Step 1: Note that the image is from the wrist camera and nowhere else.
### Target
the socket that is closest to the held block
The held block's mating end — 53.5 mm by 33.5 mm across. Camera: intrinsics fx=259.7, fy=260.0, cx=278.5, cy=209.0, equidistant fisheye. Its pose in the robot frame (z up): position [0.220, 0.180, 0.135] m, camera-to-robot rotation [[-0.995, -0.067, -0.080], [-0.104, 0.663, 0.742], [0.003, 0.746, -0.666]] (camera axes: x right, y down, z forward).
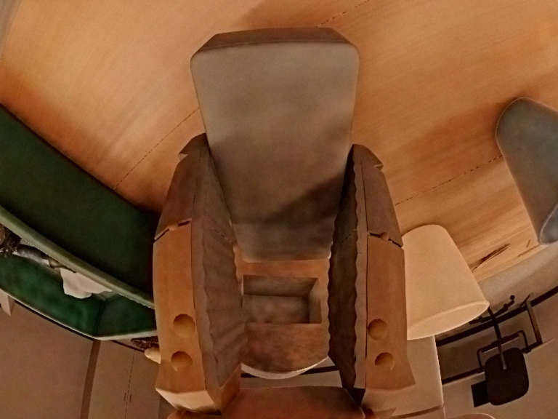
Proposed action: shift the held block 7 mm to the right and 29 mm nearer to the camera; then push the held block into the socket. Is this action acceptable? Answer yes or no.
No. Tilt the held block's tail end 8° to the right and 3° further from the camera, pivoting on its leading end. Then make that move, and slide it straight in.
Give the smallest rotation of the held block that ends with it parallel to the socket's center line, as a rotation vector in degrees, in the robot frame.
[1, 0, -9]
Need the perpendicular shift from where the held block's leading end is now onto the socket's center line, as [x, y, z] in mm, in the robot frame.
[0.0, 0.0, 29.8]
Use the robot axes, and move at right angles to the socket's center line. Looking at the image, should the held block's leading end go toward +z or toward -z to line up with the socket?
+z
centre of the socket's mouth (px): (281, 299)
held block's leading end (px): (285, 240)
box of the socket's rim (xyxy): [238, 274, 322, 323]
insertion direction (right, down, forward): [-0.10, 0.66, 0.74]
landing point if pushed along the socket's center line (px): (280, 261)
